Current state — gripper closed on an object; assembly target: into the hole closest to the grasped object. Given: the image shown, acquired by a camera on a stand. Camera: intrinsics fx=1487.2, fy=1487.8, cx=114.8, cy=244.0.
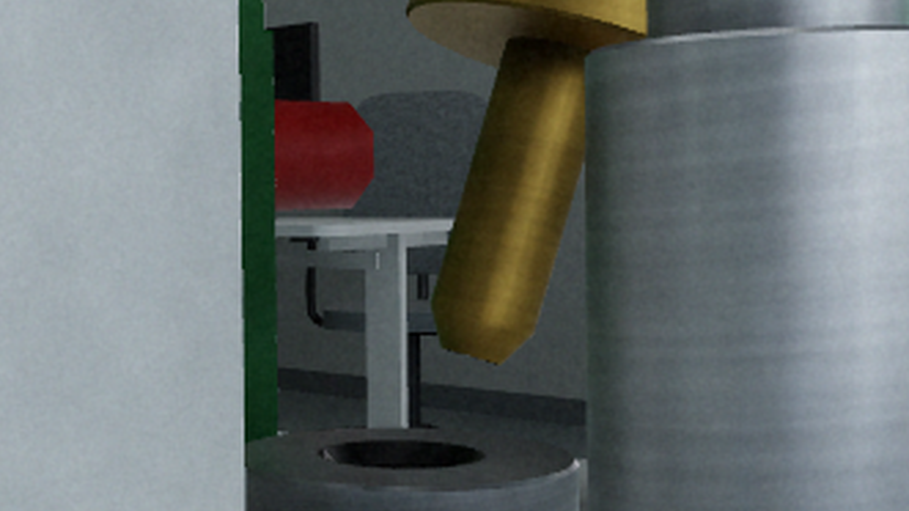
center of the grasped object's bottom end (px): (470, 356)
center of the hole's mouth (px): (400, 453)
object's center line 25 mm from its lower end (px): (562, 41)
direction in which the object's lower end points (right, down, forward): [-0.28, 0.96, -0.02]
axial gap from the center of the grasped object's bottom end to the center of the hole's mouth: 7.4 mm
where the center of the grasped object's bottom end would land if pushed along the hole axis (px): (471, 453)

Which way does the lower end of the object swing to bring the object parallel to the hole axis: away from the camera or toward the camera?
away

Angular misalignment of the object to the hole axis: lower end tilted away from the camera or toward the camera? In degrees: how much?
toward, 7 degrees

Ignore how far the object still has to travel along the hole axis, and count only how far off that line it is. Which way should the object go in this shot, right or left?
It should go left.

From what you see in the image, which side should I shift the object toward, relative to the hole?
The left

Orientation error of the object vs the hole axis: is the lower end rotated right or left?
left
